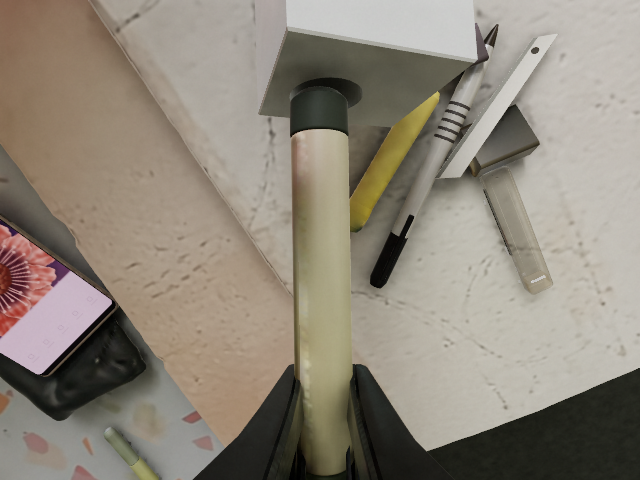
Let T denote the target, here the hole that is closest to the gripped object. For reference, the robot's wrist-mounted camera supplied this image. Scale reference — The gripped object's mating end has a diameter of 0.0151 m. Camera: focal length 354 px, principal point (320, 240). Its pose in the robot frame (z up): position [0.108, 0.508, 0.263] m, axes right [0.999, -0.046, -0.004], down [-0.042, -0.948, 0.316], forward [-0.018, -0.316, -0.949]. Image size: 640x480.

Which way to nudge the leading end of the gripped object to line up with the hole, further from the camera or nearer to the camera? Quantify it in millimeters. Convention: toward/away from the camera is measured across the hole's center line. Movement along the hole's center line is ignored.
Further, 9.4 mm
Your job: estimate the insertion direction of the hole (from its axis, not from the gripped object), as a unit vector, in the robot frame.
[0.00, 0.92, -0.39]
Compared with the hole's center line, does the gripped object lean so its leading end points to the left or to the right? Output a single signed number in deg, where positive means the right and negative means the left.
1
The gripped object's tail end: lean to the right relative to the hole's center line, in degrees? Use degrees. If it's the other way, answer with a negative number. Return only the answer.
-1
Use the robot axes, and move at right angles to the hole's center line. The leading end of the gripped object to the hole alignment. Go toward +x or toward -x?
+x
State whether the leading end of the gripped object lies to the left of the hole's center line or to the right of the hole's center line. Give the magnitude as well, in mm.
Left, 2.0 mm
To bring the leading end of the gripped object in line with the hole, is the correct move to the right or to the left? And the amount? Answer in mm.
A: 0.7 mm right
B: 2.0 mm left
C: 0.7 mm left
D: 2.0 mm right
D
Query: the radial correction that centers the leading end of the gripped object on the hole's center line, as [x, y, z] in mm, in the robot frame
[2.1, -3.7, -8.7]
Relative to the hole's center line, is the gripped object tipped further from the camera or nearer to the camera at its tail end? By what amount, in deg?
Further, 3 degrees
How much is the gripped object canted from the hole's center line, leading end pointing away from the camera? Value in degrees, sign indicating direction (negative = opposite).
-3
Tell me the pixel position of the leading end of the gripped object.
(318, 95)
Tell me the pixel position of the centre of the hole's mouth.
(326, 97)
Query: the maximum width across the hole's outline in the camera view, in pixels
73 px
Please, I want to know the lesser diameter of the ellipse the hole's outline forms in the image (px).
35 px
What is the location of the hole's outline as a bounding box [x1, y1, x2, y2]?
[289, 77, 362, 113]
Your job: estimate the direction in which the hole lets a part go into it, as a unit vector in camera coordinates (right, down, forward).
[-0.04, -1.00, 0.08]
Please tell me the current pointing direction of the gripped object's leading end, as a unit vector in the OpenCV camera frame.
[-0.02, -1.00, 0.02]
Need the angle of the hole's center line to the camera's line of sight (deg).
64 degrees
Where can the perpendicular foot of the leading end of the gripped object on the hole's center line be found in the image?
(326, 111)
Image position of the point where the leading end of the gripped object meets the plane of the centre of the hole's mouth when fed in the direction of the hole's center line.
(318, 80)
